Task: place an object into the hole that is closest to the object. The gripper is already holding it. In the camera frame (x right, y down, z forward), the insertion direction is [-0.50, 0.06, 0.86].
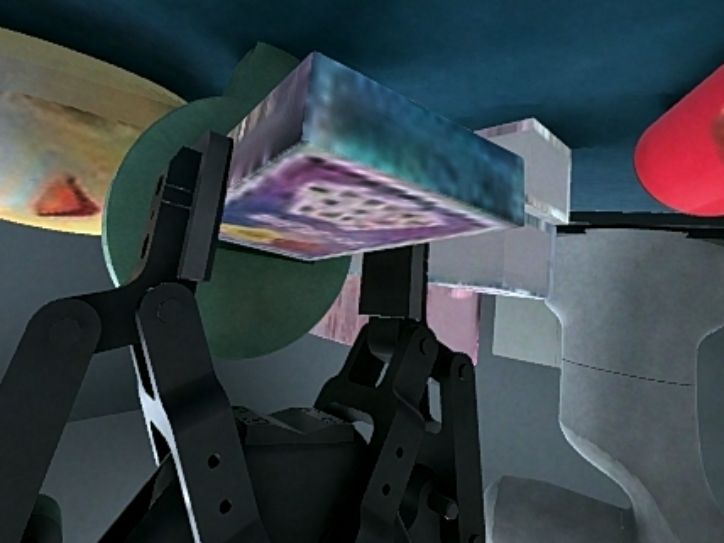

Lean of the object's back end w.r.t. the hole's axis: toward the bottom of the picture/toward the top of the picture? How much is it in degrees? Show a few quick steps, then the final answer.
Leading end at (249, 224)
50 mm back along its center line: (317, 197)
If it were straight, that would be at (314, 215)
The difference has a component of 17.3 px toward the top of the picture
At about 3.35 px/mm, that's 17.3 / 3.35 = 5.2 mm
Its back end leans asin(5.2 / 50) = 6° that way, so its leading end points toward the bottom of the picture
=> up, 6 degrees
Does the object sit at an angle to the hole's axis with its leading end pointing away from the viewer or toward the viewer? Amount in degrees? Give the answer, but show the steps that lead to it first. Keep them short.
If it were straight, the object would be seen about 23° from end-on
It's seen about 26° from end-on
Its back end leans 26 - 23 = 3° away from the viewer, so its leading end points toward the viewer
=> toward, 3 degrees
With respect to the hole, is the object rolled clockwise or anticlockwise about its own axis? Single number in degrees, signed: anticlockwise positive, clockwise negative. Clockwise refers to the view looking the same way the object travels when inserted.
-3
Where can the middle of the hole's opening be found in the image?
(251, 225)
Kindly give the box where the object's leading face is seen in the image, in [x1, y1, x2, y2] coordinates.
[169, 182, 314, 261]
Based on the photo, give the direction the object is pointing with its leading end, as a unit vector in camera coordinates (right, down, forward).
[-0.52, 0.17, 0.84]
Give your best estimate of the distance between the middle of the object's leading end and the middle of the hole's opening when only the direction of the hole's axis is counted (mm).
4.0 mm
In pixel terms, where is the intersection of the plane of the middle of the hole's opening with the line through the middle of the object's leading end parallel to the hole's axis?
(245, 225)
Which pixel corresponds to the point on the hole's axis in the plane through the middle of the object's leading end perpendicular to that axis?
(255, 224)
